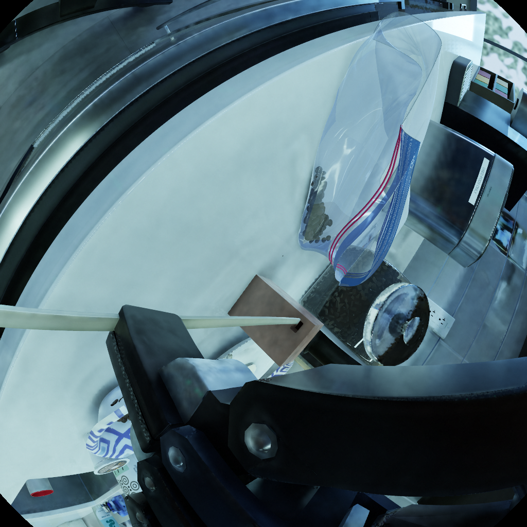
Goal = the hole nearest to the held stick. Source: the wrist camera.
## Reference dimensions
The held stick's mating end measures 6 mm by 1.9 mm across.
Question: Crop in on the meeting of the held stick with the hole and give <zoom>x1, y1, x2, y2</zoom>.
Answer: <zoom>260, 270, 360, 370</zoom>
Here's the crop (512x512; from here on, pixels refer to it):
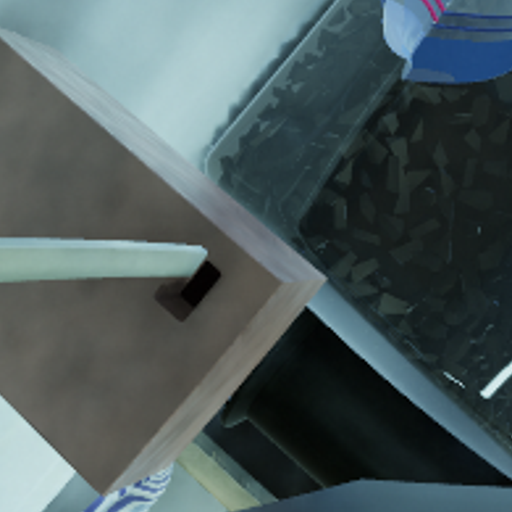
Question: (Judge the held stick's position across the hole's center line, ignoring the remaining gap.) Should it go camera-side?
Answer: No.
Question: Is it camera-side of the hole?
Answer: Yes.
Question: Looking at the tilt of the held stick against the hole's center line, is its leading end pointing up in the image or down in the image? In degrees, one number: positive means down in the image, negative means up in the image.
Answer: -2
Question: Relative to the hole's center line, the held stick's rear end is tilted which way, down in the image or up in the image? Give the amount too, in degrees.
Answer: Down, 2 degrees
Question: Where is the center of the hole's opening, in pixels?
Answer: (187, 285)
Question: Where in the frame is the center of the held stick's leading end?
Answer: (195, 260)
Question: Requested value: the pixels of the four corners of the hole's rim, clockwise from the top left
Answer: (191, 246), (223, 273), (182, 324), (151, 296)
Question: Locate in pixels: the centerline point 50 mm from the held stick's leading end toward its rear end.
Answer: (83, 272)
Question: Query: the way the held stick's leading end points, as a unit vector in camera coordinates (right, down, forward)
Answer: [0.44, 0.19, 0.88]
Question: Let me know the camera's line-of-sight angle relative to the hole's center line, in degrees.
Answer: 18 degrees
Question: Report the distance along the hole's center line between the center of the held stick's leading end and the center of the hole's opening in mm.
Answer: 4.1 mm
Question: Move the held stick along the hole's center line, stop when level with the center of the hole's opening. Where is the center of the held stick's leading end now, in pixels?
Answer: (203, 260)
